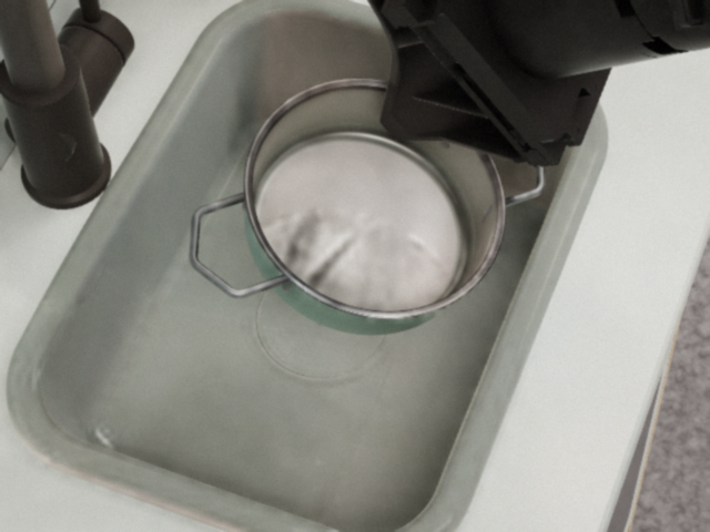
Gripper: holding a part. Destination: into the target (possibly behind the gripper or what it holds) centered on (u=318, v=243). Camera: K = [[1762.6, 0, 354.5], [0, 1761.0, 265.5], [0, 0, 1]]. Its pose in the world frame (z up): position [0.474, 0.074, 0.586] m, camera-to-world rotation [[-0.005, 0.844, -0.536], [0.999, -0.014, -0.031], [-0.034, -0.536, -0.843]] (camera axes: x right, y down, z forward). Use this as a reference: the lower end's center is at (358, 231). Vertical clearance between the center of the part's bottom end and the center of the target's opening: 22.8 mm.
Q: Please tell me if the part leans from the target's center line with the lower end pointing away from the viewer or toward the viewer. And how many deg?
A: away, 8 deg

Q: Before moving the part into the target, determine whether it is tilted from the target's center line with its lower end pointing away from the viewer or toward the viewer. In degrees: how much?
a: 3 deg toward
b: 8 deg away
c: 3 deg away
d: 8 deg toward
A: b

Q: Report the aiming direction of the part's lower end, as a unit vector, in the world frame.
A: [-0.11, -0.25, -0.96]

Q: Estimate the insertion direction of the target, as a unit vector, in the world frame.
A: [0.00, 0.00, -1.00]

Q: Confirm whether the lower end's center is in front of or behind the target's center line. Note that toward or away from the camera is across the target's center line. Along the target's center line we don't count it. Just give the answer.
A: in front

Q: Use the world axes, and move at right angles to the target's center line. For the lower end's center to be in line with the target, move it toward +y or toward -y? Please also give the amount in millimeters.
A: -y, 17 mm

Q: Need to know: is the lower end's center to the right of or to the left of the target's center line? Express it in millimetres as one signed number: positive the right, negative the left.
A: 16

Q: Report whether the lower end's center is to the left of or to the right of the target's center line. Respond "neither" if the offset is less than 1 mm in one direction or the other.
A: right

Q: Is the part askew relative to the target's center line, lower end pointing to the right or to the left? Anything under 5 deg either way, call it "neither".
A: left

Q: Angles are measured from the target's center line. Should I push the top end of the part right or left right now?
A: Left

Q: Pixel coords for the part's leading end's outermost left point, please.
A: (247, 227)

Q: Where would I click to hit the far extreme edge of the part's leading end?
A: (354, 133)

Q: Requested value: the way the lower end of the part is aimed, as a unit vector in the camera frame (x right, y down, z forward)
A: [-0.22, 0.43, 0.88]

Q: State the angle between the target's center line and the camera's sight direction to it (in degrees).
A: 33 deg

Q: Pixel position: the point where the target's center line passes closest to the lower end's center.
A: (315, 211)

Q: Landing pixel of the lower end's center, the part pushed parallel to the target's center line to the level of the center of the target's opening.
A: (360, 263)
